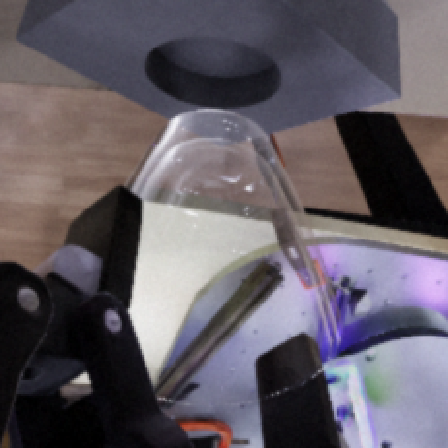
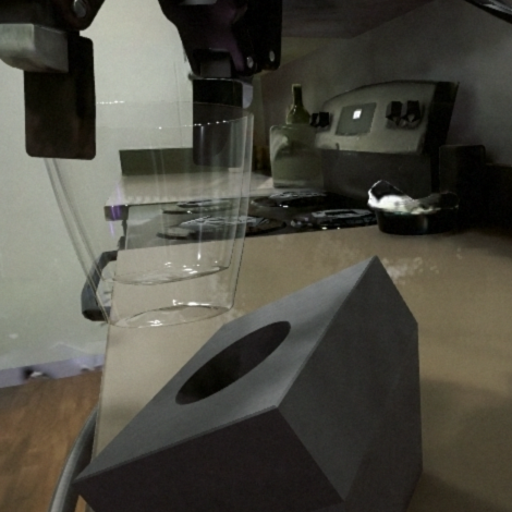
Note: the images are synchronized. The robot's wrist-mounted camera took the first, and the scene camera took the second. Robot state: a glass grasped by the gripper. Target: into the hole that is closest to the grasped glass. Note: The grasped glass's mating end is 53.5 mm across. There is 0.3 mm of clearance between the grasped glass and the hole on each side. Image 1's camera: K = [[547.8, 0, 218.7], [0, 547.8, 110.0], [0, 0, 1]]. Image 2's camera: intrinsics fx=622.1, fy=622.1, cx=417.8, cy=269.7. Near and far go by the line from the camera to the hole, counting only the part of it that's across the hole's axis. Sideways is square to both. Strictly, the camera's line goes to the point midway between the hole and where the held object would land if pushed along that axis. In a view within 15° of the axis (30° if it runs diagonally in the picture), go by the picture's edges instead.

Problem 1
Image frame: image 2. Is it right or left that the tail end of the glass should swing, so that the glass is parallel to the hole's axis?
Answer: Left

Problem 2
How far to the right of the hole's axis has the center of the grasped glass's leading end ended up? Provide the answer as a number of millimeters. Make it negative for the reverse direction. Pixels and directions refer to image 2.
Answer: -9.1

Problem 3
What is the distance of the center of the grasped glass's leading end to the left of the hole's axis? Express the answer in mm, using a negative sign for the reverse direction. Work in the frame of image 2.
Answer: 9.1

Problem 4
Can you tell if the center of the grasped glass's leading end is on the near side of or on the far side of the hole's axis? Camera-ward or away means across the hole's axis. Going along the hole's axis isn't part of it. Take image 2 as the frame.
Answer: Near side

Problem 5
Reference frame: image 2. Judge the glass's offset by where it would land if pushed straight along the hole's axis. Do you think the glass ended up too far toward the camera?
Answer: Yes
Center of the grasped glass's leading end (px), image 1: (211, 155)
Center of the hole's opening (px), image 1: (213, 76)
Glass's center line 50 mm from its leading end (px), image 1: (207, 260)
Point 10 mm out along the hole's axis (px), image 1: (210, 98)
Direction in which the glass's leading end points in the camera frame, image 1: [0.01, -0.59, 0.81]
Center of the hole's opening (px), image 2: (234, 360)
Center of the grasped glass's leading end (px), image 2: (172, 316)
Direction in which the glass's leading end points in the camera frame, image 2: [0.05, 0.99, 0.15]
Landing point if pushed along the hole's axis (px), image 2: (215, 375)
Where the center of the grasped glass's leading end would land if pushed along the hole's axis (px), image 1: (219, 88)
